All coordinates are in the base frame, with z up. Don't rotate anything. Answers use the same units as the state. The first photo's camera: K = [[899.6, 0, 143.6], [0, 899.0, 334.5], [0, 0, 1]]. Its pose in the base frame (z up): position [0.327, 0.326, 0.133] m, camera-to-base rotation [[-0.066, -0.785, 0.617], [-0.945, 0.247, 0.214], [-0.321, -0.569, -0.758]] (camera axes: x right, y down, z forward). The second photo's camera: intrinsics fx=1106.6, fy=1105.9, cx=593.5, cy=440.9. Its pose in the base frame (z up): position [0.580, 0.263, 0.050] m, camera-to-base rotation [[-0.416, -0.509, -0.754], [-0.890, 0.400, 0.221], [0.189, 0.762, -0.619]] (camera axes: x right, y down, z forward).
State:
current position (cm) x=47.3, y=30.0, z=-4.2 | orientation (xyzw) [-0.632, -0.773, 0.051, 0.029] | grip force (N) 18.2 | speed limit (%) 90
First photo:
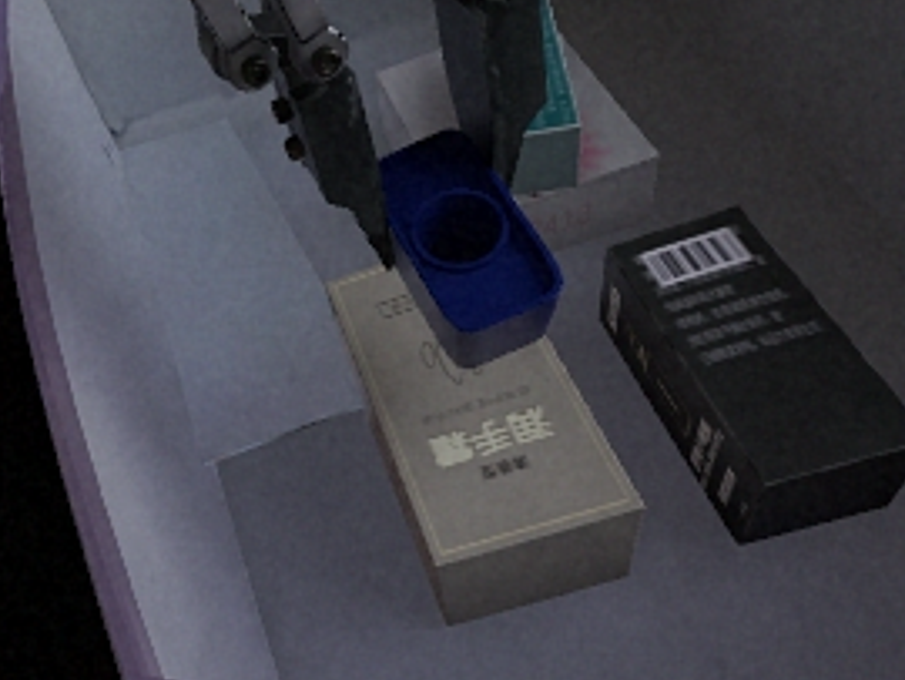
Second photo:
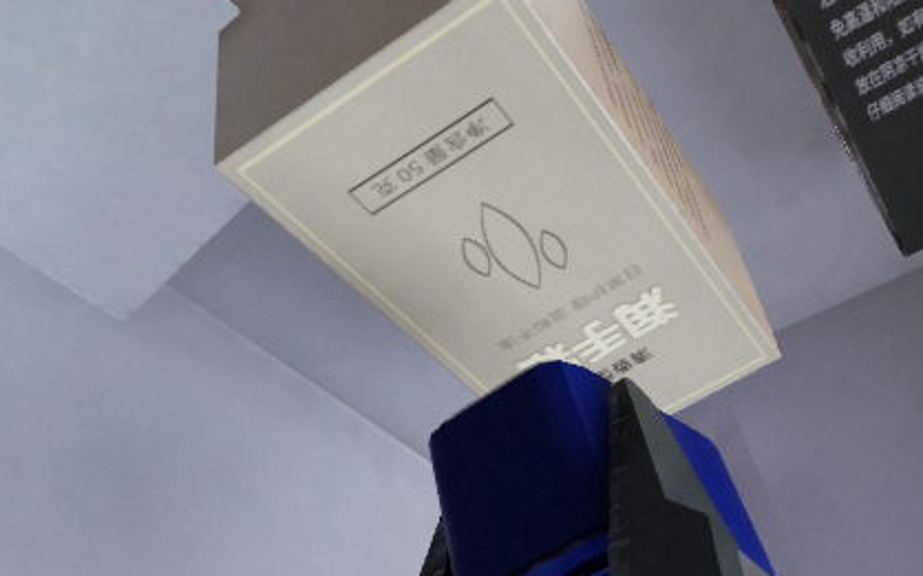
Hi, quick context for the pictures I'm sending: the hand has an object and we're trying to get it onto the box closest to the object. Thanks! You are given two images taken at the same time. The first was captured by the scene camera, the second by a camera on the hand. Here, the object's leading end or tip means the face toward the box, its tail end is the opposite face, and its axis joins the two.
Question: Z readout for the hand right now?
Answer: -4.2 cm

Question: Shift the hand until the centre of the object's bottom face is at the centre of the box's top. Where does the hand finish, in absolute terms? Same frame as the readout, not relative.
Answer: x=46.9, y=30.2, z=-8.0
